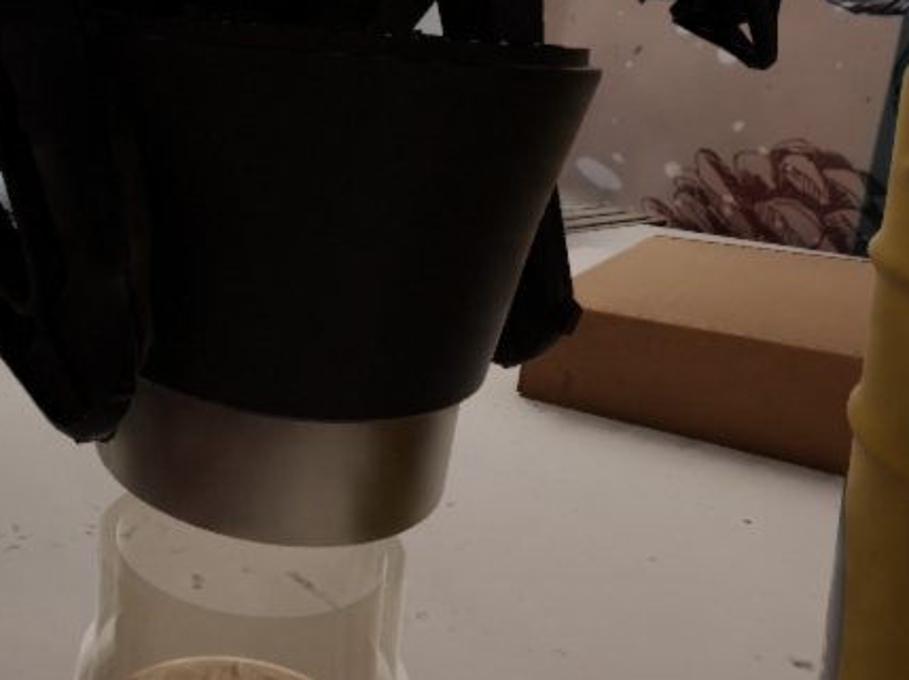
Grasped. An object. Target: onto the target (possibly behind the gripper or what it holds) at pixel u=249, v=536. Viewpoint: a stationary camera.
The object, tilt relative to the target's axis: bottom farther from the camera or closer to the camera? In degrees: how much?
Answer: 4 degrees farther

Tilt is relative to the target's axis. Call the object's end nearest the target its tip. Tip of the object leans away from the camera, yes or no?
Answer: Yes

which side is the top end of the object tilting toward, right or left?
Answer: right

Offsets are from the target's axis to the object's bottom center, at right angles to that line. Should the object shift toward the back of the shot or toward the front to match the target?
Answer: Toward the front

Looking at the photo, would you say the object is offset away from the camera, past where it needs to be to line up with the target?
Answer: Yes

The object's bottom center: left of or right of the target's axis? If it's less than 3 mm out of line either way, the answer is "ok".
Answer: ok

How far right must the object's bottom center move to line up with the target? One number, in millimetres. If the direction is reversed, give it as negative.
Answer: -1.3

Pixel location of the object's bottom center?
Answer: (265, 446)

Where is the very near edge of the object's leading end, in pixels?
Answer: (259, 544)

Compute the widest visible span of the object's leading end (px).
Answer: 354

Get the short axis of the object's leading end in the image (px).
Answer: 164

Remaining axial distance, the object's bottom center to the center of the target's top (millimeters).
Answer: 9.9 mm

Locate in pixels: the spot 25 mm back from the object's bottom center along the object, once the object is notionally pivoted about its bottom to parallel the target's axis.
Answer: (276, 267)

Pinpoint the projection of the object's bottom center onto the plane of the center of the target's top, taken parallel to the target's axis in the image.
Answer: (260, 513)

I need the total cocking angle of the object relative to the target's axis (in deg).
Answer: 5
